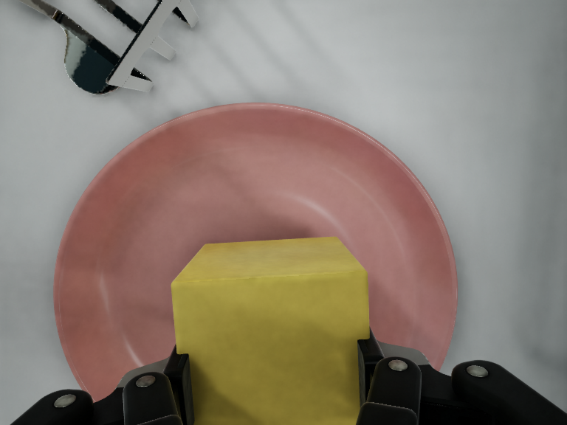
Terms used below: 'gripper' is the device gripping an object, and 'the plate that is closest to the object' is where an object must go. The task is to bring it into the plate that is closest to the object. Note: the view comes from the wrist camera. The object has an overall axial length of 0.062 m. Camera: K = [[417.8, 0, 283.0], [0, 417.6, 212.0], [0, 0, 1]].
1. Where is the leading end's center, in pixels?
(274, 303)
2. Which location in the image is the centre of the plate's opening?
(258, 310)
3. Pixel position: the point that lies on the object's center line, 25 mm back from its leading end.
(274, 324)
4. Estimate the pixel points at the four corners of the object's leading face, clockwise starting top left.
(203, 243), (337, 235), (342, 361), (213, 369)
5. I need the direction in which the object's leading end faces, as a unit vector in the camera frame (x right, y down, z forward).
[-0.02, -0.11, 0.99]
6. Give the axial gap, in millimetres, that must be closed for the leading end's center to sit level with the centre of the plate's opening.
12.6 mm
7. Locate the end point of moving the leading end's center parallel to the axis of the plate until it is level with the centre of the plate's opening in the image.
(274, 292)
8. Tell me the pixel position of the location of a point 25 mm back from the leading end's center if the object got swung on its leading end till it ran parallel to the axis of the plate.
(275, 329)
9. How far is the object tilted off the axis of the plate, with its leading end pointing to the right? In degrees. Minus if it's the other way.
1
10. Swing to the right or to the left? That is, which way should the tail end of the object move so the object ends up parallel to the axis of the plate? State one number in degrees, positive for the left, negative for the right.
-1
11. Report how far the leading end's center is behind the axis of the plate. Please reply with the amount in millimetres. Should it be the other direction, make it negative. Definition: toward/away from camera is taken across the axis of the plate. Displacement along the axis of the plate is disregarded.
-9.4
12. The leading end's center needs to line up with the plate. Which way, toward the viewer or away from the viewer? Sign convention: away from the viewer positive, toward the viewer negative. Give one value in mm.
9.4
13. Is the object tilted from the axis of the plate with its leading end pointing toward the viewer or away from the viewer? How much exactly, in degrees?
away, 5°
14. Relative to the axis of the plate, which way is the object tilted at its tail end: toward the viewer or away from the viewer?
toward
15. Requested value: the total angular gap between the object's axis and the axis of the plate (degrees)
5°
